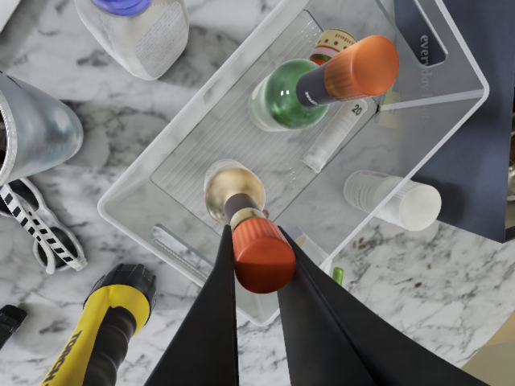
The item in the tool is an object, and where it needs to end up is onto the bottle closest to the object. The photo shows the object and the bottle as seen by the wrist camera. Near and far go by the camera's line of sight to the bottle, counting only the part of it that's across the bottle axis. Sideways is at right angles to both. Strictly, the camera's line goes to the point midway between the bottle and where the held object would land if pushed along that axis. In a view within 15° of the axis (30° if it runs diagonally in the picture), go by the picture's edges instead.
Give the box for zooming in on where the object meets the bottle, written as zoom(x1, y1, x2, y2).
zoom(200, 180, 310, 290)
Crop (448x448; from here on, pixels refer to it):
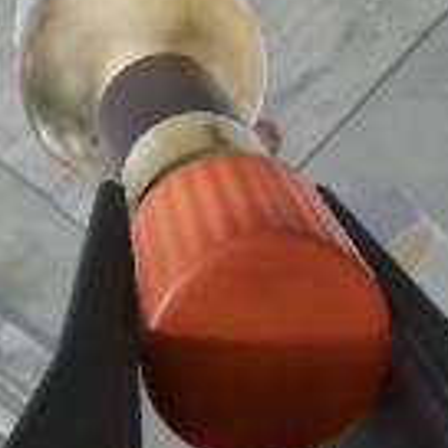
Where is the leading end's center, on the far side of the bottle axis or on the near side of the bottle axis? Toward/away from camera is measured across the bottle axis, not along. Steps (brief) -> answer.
Leading end at [229, 253], bottle at [215, 224]
Gap along the axis ≈ 13.2 mm
Pushed straight on, it lands at [208, 209]
Its miss has a component of 16.4 px to the near side
Scale that way ≈ 7.44 px/mm
Offset = 16.4 / 7.44 = 2.2 mm
=> near side
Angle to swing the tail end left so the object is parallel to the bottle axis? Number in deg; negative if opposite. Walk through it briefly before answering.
Leading end at [229, 253]
20 mm back along its center line: [267, 343]
If it were straight, that would be at [270, 343]
The difference has a component of 2.7 px left
At about 10.98 px/mm, that's 2.7 / 10.98 = 0.2 mm
Its tail end leans asin(0.2 / 20) = 1° that way, so its leading end points right
=> -1
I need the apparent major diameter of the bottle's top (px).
166 px
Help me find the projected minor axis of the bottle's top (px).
150 px
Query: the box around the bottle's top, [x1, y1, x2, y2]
[133, 145, 295, 300]
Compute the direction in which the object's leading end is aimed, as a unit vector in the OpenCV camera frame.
[-0.18, -0.22, 0.96]
